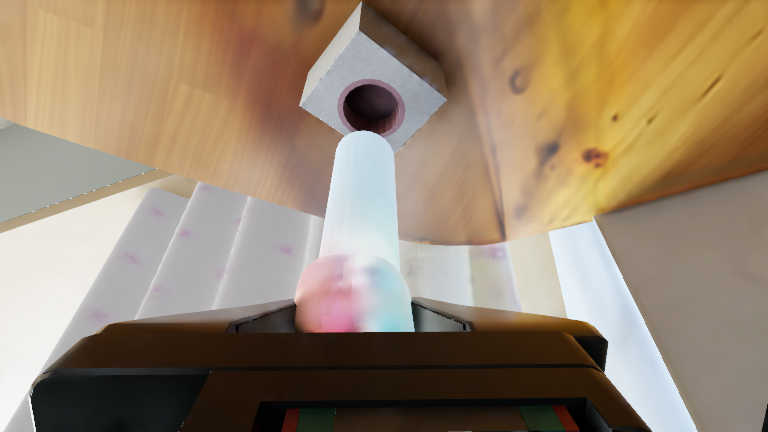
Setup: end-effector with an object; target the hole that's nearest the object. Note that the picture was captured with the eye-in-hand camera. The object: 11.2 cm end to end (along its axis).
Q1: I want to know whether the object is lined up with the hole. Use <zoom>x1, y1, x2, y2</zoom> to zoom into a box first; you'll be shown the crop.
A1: <zoom>210, 0, 600, 390</zoom>
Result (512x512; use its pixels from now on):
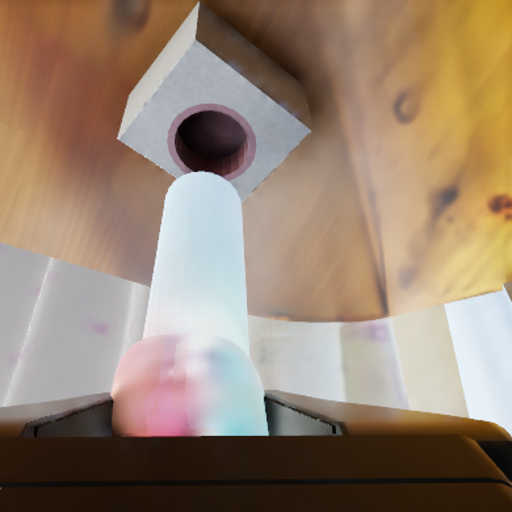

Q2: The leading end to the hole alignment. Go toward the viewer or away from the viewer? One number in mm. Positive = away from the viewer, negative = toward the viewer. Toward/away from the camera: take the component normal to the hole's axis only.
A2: -6

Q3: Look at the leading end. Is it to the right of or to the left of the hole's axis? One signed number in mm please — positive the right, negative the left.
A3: -2

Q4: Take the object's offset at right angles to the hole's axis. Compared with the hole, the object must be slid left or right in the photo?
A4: Right

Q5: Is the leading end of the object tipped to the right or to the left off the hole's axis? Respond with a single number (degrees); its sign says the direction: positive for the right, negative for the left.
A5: 0

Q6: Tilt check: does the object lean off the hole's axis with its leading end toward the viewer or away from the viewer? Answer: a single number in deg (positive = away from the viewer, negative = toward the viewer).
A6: 6

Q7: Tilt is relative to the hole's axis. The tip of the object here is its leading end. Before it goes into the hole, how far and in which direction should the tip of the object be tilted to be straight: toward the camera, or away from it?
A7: 6° toward the camera
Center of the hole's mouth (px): (211, 144)
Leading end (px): (203, 204)
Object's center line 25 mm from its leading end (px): (200, 244)
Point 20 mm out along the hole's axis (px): (210, 174)
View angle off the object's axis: 27 deg
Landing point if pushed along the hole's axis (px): (206, 159)
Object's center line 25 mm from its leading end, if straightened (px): (200, 252)
